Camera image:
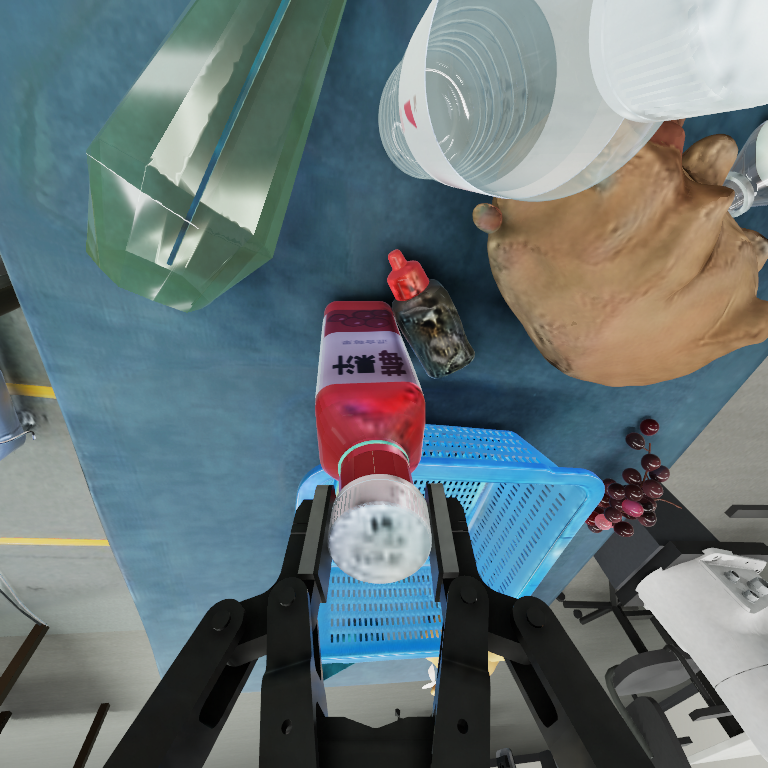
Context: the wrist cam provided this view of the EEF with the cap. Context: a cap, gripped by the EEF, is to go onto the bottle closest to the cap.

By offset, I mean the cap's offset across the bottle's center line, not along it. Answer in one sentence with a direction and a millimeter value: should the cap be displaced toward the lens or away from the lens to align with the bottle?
It should be displaced 2 mm away from the lens.
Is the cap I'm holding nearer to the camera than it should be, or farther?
It's nearer than it should be.
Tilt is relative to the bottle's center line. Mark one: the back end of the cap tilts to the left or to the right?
left
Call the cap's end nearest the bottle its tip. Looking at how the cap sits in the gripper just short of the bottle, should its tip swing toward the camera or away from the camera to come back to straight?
Its tip should swing 14° toward the camera.
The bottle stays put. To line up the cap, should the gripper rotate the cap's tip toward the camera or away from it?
Rotate the tip 14° toward the camera.
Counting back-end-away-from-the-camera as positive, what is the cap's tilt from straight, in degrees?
-14 degrees
